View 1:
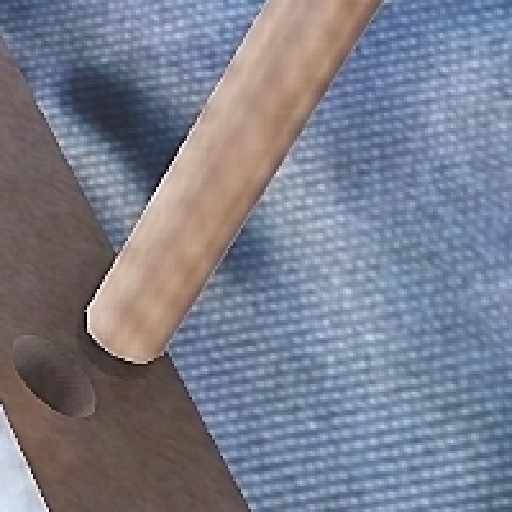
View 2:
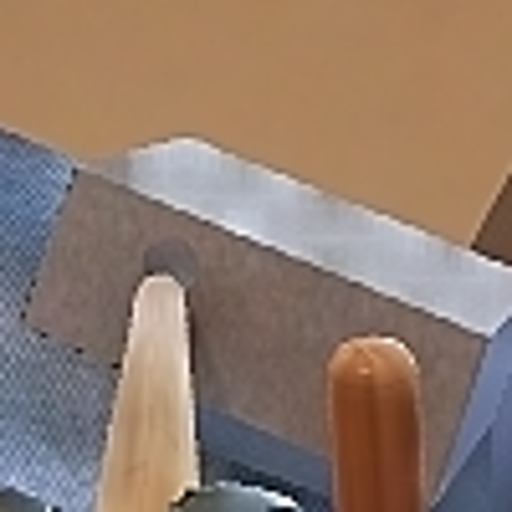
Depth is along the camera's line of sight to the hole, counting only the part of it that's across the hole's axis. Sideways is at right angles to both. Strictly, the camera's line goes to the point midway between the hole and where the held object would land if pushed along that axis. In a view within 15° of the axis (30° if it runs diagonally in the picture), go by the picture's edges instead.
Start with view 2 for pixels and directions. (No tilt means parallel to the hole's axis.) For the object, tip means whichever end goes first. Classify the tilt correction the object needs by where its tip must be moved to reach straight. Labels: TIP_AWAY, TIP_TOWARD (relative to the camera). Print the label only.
TIP_TOWARD

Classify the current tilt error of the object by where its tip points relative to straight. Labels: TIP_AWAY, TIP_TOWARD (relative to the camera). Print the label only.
TIP_AWAY

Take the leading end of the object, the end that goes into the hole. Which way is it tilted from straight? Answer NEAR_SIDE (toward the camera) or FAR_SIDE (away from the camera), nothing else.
FAR_SIDE

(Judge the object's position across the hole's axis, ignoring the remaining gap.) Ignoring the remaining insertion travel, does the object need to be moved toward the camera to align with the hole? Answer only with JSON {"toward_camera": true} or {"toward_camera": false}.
{"toward_camera": true}

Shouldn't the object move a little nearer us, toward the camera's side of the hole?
Yes

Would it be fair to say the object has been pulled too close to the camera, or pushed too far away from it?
pushed

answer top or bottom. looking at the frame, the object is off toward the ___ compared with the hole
bottom

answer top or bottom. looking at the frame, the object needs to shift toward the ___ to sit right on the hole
top

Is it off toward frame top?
No

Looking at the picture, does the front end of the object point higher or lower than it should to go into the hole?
higher

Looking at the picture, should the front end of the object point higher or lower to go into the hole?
lower
